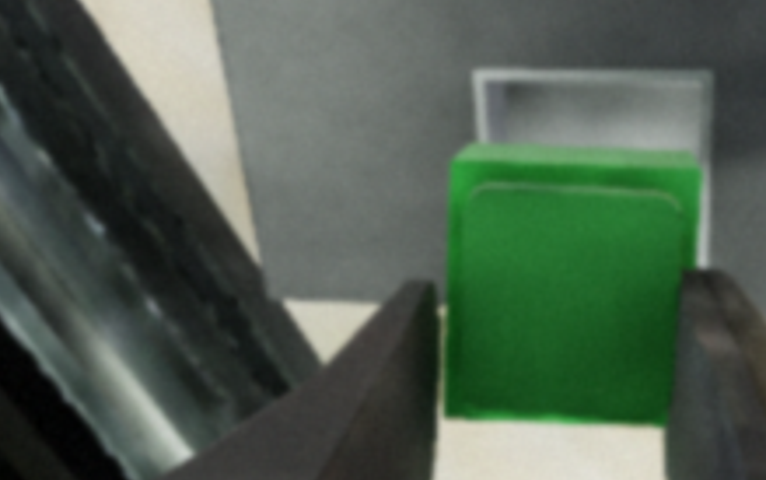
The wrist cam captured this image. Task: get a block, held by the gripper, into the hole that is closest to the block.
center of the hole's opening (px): [594, 183]
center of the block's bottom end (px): [574, 262]
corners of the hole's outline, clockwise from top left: [483, 76], [701, 81], [697, 282], [498, 273]
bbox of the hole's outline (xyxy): [483, 76, 701, 282]
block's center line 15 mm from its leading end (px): [573, 287]
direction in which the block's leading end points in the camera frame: [0.01, -0.16, 0.99]
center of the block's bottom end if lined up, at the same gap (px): [579, 244]
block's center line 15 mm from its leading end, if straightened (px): [559, 326]
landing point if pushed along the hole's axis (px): [589, 200]
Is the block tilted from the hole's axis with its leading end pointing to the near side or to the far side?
far side
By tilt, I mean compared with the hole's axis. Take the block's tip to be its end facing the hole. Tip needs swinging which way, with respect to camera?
Toward the camera.
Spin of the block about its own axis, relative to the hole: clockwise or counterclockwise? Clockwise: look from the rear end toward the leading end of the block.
clockwise
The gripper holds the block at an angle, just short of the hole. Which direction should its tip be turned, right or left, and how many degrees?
Right, 2 degrees
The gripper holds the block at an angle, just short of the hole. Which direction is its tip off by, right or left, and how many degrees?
Left, 2 degrees
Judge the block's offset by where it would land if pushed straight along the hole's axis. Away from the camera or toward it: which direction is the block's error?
Away from the camera.
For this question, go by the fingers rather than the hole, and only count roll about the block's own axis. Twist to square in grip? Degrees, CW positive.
-3°
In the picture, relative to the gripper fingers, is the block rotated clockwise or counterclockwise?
It's rotated clockwise.
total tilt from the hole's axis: 21 degrees
